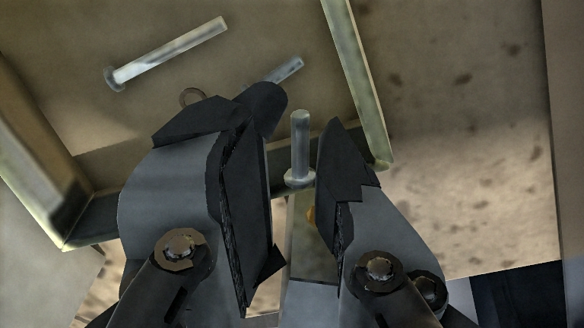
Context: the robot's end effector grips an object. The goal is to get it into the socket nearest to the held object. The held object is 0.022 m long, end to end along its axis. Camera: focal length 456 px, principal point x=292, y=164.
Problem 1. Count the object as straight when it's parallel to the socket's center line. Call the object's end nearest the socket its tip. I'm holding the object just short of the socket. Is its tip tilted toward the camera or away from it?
Away from the camera.
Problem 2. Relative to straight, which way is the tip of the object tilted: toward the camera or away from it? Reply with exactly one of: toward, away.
away
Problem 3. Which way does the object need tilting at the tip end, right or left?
Left
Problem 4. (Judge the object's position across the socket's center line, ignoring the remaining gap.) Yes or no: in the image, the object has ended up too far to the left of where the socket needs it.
Yes
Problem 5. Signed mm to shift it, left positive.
-10 mm
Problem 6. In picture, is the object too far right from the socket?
No
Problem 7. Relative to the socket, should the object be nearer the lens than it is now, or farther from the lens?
Nearer
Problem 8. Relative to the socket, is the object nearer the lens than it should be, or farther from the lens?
Farther
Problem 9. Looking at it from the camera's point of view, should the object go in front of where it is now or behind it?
front
